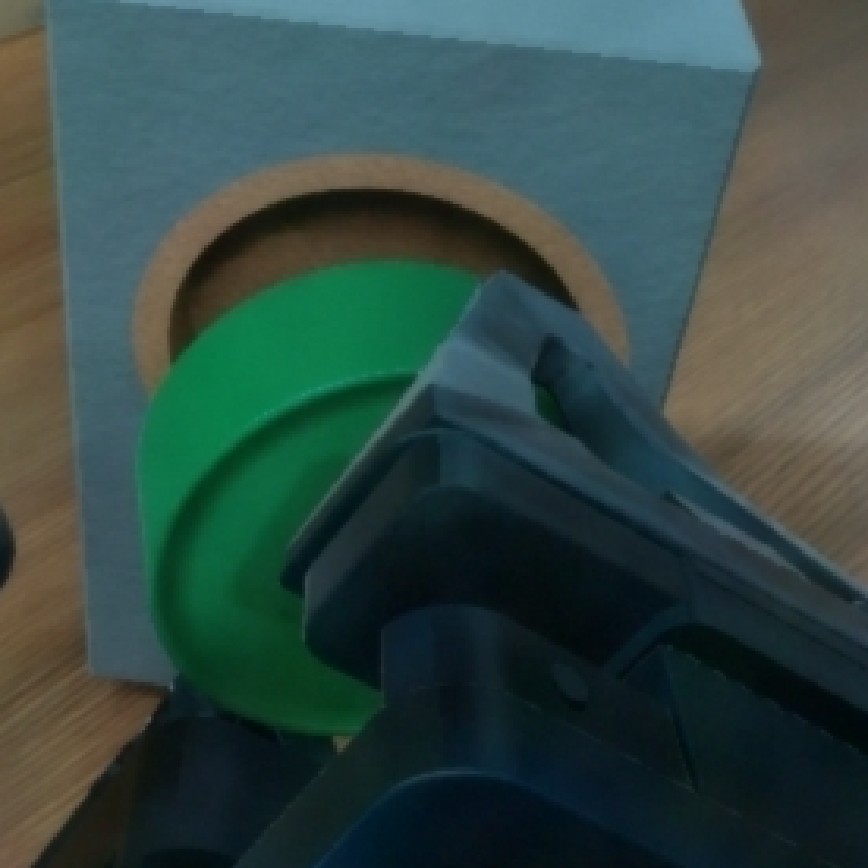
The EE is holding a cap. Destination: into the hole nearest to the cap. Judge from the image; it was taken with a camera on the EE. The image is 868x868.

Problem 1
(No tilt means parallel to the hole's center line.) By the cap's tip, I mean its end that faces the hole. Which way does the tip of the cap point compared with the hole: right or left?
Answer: Left
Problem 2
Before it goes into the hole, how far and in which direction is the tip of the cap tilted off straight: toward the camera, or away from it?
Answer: 6.0° away from the camera
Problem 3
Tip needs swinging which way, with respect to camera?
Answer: Toward the camera.
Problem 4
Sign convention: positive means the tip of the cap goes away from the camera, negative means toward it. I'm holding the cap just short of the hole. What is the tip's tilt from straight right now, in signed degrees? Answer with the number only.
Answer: 6.0
